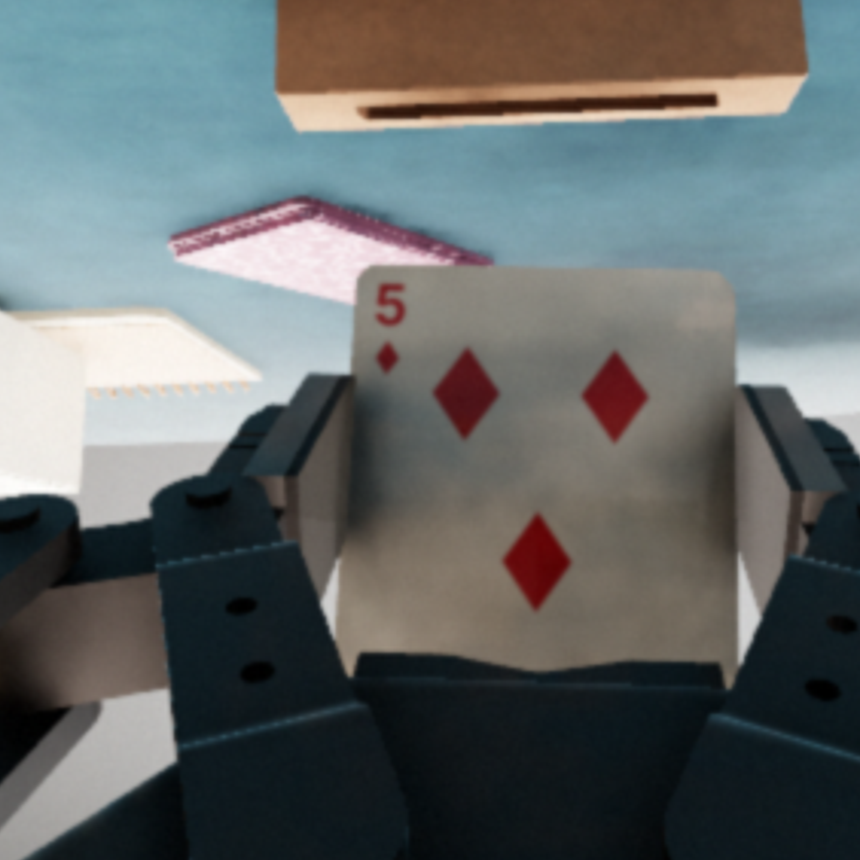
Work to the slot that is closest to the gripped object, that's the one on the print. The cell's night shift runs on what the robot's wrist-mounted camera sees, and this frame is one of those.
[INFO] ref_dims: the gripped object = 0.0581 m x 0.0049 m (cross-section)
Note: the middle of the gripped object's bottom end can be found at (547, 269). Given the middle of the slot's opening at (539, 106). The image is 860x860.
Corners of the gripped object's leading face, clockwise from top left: (362, 261), (732, 268), (726, 276), (367, 269)
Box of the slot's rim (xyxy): [354, 93, 717, 119]
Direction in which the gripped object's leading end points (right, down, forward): [0.03, -0.98, 0.20]
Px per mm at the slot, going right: 6.2
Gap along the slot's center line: 2.77 cm
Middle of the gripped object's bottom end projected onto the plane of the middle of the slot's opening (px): (539, 101)
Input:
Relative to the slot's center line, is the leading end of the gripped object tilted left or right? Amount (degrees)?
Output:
Right, 4 deg
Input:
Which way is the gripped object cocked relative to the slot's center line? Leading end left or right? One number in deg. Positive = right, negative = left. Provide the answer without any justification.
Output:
4
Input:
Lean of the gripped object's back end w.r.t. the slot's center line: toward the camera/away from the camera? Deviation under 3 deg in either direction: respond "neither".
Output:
neither
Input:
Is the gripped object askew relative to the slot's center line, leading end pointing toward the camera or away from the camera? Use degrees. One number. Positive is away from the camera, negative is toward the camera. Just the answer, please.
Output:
-1
